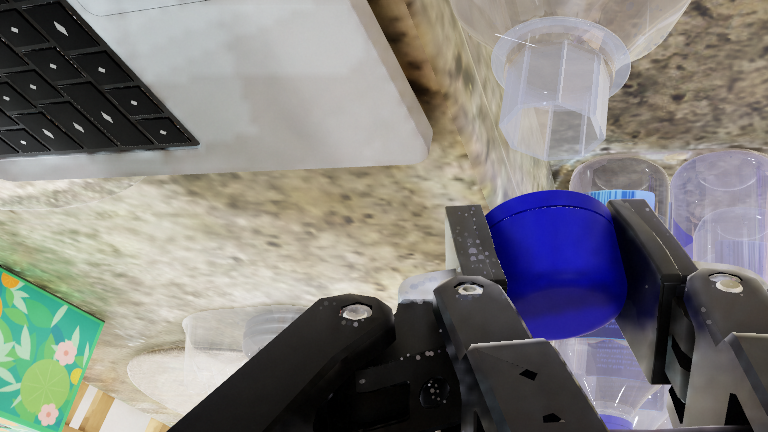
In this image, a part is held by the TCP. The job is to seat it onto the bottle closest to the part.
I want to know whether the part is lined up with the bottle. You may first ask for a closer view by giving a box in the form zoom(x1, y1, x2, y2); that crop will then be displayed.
zoom(380, 70, 740, 430)
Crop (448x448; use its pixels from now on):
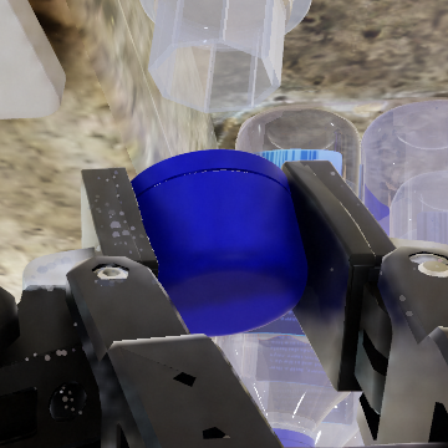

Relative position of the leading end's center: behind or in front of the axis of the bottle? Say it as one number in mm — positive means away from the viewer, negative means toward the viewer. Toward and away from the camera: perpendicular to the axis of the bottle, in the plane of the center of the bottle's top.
+1.9

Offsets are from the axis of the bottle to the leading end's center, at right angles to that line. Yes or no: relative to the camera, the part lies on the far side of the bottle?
Yes

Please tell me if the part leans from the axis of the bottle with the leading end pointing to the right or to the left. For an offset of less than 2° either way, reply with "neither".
Left

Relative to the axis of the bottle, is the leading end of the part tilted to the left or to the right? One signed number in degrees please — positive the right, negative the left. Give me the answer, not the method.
-13

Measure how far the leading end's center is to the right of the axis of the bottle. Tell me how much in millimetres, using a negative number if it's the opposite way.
+0.6

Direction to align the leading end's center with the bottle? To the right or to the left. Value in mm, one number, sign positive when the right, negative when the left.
-0.6

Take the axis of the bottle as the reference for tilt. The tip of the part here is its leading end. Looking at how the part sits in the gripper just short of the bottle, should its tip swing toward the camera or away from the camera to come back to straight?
Its tip should swing 6° toward the camera.

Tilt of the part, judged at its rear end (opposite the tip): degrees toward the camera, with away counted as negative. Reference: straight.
6°
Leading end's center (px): (202,199)
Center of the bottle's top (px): (213,77)
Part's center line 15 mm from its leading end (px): (215,274)
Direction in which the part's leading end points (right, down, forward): [-0.02, -0.81, 0.58]
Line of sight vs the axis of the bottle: 55°
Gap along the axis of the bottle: 24.4 mm
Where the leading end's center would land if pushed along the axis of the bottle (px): (215,83)
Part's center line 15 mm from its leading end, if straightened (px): (193,278)
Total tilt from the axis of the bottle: 15°
